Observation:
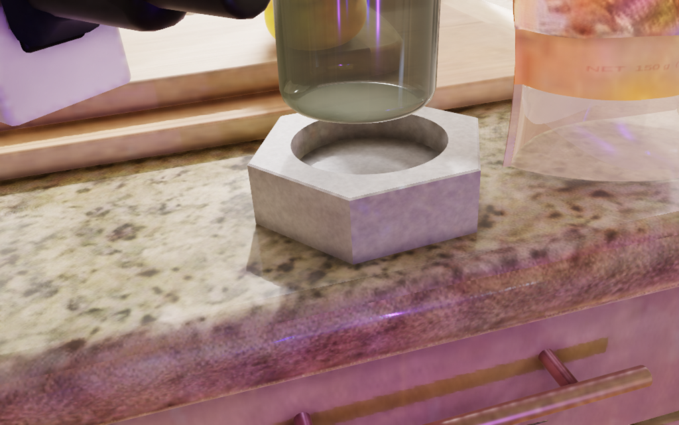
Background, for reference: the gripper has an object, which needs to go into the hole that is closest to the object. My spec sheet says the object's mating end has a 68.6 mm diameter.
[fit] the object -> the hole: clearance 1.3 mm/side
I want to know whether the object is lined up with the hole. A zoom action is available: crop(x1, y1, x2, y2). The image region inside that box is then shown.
crop(190, 0, 490, 300)
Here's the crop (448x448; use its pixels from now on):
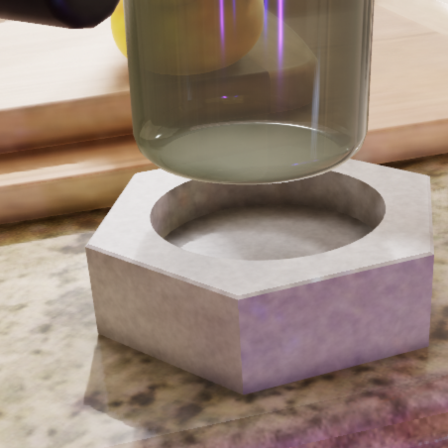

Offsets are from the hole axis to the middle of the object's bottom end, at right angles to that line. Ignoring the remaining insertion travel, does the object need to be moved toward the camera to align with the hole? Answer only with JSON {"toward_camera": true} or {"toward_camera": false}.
{"toward_camera": true}

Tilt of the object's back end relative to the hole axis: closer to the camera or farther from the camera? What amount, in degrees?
1.1° farther

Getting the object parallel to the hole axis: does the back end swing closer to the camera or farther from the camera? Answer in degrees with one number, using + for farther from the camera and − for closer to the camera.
-1.1

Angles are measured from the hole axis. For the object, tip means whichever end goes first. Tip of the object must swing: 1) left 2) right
2

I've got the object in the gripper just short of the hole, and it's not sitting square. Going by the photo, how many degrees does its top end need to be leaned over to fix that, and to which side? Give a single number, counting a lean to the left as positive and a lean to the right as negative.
1.8°

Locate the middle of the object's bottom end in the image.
(250, 151)

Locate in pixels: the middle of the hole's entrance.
(266, 207)

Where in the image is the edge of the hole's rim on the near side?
(269, 260)

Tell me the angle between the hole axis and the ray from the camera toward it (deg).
66.7

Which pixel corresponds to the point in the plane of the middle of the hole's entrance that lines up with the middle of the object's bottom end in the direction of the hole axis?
(252, 204)
